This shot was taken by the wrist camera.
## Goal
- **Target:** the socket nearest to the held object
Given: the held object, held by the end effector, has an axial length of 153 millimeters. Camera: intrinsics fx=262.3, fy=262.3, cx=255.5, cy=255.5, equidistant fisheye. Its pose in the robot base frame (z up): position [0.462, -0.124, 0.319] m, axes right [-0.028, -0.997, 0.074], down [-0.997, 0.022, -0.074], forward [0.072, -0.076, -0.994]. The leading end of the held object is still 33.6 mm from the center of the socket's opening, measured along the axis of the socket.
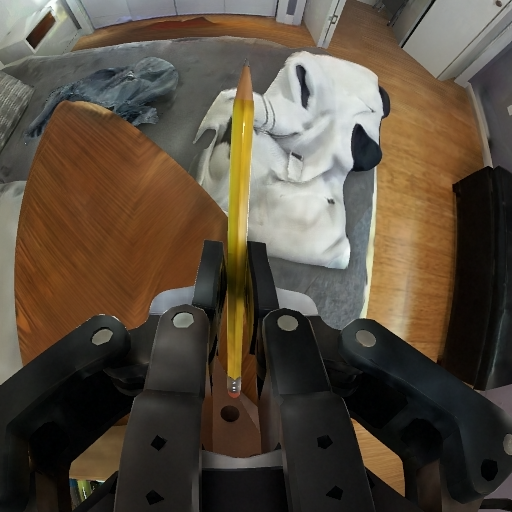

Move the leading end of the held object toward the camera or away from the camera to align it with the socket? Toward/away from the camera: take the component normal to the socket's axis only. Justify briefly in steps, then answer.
Leading end at (233, 393), socket at (230, 413)
Gap along the axis ≈ 33.6 mm
Pushed straight in, it lands at (233, 421)
Its miss has a component of 7.4 px toward the camera
Scale that way ≈ 1.25 px/mm
Offset = 7.4 / 1.25 = 5.9 mm
So: Away
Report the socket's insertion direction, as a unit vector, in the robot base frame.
[-0.87, 0.06, -0.49]
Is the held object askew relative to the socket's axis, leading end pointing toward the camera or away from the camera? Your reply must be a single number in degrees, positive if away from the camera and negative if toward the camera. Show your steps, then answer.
Leading end at (233, 393)
50 mm back along its center line: (235, 328)
If it were straight, that would be at (236, 327)
The difference has a component of 0.7 px toward the camera
At about 1.5 px/mm, that's 0.7 / 1.5 = 0.5 mm
Its rear end leans asin(0.5 / 50) = 1° that way, so its leading end points away from the camera
So: 1
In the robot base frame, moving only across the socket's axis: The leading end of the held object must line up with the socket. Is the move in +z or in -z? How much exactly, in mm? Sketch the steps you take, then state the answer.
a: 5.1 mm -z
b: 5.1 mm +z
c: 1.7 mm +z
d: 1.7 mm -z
Move right ≈ -2.2 mm, along [-0.07, -1.00, 0.00]
Move away from the camera ≈ 5.9 mm, along [0.49, -0.03, -0.87]
z: -2.2 × 0.0 + 5.9 × -0.87 = -5.1 mm
So: a
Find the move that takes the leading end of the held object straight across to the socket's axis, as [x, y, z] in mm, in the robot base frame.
[3.1, 2.0, -5.2]
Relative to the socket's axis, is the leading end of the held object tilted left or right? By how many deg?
0°
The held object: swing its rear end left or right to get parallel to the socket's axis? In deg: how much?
0°
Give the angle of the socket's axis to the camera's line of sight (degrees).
30
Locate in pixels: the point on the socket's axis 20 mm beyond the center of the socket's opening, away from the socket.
(230, 397)
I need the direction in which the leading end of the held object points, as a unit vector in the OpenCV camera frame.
[-0.07, 0.90, 0.43]
